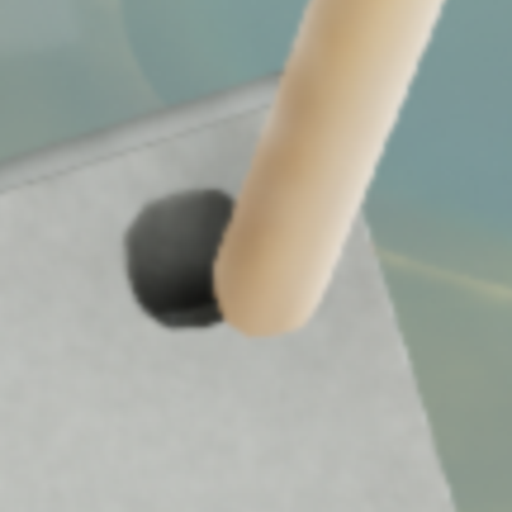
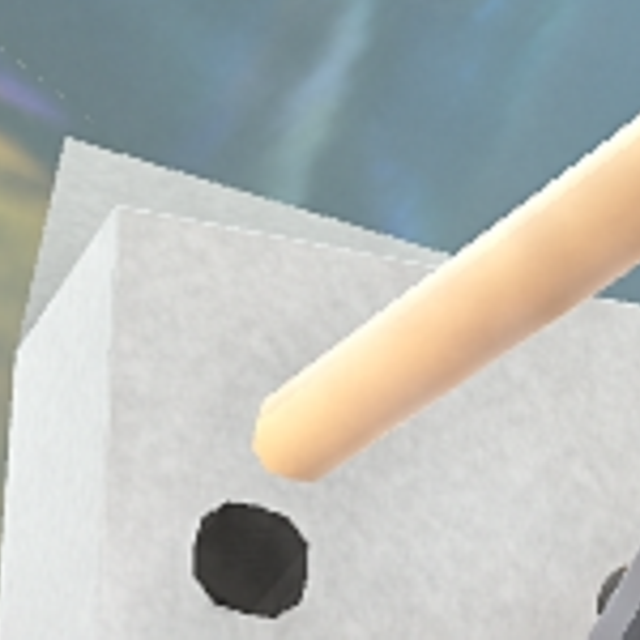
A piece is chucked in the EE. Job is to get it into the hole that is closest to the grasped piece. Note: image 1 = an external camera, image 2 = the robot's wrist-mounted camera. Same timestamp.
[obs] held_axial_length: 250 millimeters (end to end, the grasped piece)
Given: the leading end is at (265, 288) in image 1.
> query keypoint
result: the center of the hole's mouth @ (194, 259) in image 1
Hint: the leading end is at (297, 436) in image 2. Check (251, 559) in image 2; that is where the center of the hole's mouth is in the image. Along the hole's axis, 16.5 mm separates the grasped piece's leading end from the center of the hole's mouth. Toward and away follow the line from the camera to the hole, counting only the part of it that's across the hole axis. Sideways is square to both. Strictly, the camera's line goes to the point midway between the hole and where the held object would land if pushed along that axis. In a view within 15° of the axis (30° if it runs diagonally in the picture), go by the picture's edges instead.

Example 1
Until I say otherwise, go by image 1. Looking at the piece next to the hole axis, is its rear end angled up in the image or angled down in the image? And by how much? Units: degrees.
17 degrees up
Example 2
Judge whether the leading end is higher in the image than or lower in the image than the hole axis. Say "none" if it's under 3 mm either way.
none
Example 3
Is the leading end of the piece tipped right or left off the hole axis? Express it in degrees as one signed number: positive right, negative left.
1
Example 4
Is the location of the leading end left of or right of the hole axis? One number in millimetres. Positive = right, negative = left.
3.2
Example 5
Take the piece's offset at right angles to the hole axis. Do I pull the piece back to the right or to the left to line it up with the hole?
left
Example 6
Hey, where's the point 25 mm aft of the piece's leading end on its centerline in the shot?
(297, 204)
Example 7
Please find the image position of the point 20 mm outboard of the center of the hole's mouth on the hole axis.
(222, 281)
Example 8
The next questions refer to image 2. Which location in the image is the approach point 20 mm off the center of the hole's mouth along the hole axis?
(350, 440)
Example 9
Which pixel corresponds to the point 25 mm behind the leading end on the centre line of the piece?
(402, 361)
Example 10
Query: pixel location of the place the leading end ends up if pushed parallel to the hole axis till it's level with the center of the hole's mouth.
(217, 535)
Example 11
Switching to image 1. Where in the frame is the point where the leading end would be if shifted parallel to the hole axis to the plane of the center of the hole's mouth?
(240, 270)
